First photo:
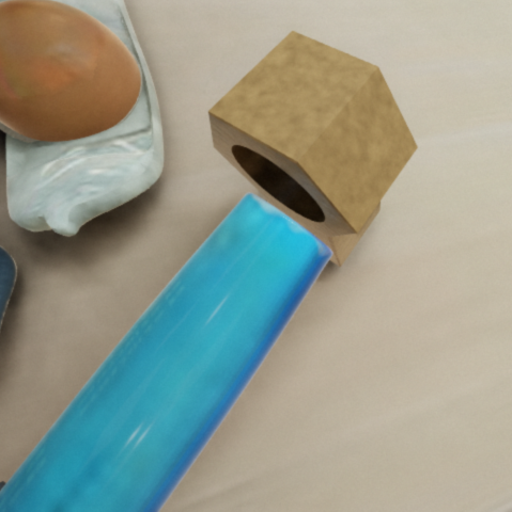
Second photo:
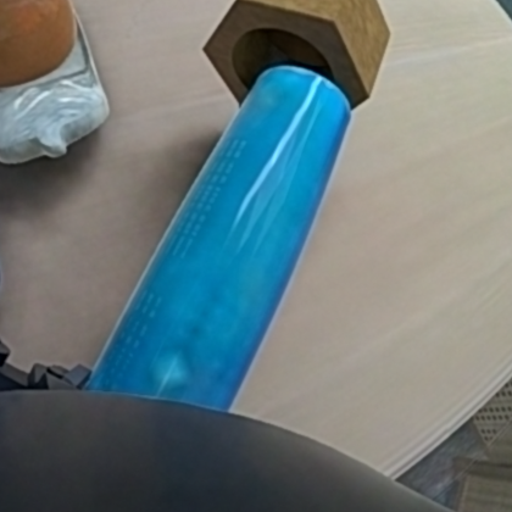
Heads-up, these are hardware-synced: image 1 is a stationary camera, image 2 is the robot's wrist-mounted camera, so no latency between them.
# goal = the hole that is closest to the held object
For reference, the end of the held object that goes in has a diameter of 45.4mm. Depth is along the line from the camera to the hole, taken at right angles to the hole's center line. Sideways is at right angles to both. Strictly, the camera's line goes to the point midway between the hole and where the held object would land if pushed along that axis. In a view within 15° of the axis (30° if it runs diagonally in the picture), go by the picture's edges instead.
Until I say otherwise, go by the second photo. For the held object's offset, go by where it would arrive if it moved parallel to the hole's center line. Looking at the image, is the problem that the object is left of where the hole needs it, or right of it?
It's right of it.
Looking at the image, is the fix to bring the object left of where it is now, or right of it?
The fix is to bring it left.
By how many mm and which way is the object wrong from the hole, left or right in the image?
14.3 mm right
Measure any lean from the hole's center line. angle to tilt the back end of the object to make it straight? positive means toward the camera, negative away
+6°
